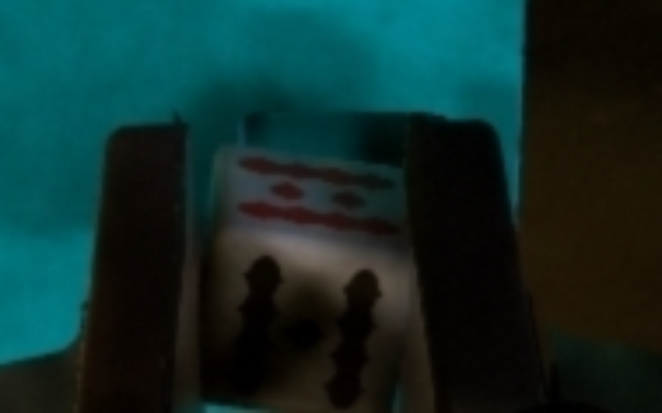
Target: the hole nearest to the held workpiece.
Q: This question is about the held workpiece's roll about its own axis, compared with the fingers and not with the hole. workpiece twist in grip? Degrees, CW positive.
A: +10.5°
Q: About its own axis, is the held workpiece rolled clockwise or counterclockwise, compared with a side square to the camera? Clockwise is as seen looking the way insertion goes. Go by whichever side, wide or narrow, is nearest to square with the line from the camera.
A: Clockwise
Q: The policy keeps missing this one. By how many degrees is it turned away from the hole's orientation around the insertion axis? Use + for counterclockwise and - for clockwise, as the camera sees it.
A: -9.8°
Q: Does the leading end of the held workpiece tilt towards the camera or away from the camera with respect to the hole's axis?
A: Away
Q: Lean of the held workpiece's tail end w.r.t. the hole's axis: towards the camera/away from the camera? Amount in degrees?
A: Towards, 6.1 degrees
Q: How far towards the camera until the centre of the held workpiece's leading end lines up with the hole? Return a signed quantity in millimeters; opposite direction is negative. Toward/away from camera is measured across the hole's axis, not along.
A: -2.2
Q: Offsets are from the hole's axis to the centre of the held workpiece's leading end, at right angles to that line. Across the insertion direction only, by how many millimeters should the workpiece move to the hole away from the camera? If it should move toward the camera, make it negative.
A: +2.2 mm
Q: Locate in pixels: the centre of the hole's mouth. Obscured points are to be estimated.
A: (345,202)
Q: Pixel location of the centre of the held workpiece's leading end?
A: (300,236)
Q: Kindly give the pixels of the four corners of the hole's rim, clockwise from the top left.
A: (237,113), (454,113), (449,287), (242,287)
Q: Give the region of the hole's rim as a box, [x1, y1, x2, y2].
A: [237, 113, 454, 287]
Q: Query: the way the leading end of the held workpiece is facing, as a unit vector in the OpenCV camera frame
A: [-0.06, -0.47, 0.88]
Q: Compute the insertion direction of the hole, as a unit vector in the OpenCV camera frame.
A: [-0.04, -0.56, 0.83]
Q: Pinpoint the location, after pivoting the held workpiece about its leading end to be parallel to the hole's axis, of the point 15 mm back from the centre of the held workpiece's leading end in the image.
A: (298,347)
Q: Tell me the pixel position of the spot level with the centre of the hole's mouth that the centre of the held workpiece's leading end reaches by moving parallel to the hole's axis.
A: (301,179)
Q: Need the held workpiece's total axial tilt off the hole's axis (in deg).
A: 6.2 degrees
